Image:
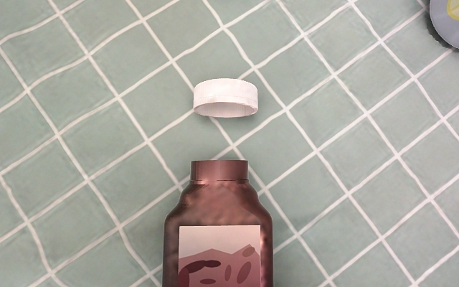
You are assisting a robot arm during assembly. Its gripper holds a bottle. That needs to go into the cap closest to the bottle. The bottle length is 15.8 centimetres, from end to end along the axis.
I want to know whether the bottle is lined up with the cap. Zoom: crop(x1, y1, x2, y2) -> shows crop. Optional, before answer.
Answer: crop(100, 7, 380, 287)
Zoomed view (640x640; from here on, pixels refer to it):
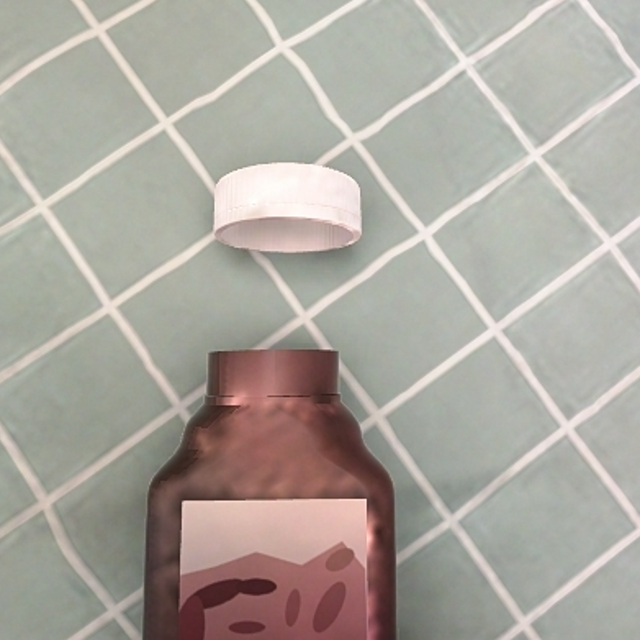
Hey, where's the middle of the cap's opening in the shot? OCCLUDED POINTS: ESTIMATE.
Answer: (287, 237)
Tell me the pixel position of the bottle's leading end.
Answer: (273, 351)
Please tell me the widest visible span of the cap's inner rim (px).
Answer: 132 px
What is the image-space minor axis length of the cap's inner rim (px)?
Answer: 32 px
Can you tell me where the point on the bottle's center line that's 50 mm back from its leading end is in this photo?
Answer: (273, 541)
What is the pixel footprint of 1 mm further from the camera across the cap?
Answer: 0.9
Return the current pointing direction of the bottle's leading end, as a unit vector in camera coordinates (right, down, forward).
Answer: [-0.01, -0.99, 0.12]
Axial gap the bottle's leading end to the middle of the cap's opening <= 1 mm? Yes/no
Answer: No
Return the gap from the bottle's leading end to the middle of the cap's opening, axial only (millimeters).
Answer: 31.8 mm
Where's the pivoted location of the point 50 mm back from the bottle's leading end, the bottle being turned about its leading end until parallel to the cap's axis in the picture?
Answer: (271, 539)
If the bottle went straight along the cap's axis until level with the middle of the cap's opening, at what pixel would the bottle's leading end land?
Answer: (274, 239)
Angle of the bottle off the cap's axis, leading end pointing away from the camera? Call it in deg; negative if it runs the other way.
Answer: 1
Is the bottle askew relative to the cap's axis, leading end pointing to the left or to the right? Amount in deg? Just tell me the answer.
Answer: Left, 1 deg
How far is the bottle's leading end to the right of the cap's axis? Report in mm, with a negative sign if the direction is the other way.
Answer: -3.6
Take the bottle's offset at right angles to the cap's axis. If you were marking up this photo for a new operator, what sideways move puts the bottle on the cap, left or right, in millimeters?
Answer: Right, 3.6 mm
